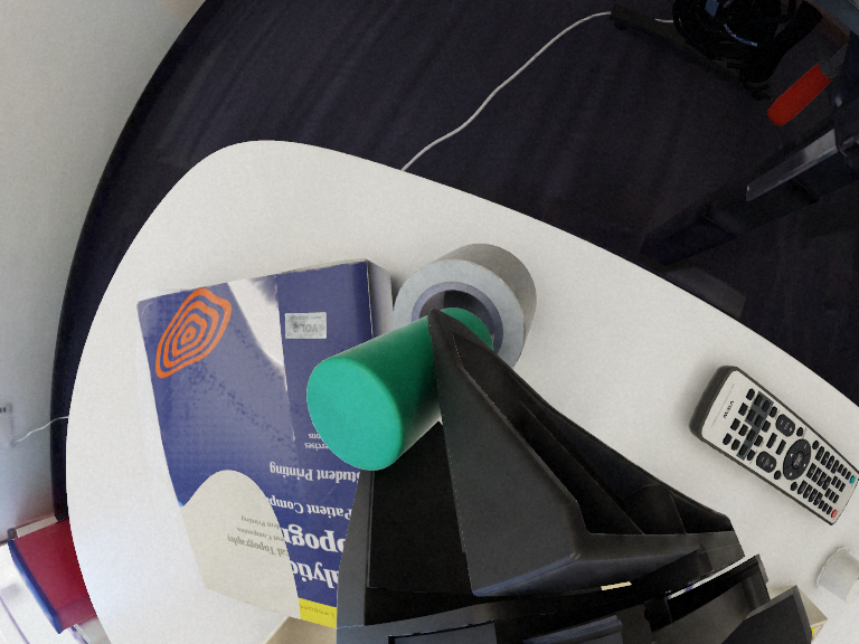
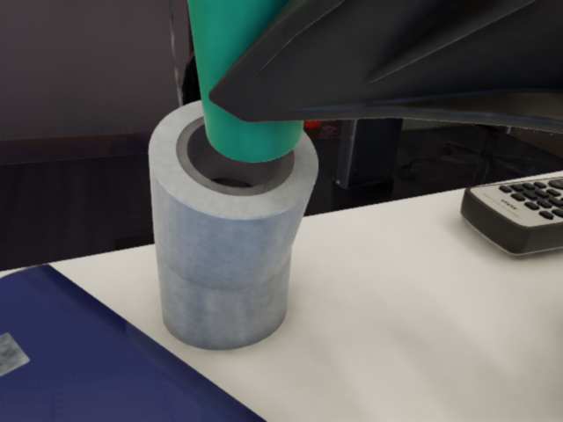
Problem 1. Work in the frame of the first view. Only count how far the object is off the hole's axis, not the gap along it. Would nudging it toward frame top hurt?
No

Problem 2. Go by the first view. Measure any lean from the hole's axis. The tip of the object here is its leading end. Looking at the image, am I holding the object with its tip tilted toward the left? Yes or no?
No

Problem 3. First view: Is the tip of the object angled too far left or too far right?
Too far right

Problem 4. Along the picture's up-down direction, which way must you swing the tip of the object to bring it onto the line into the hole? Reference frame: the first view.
Upward

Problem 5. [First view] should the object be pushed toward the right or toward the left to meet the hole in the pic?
toward the left
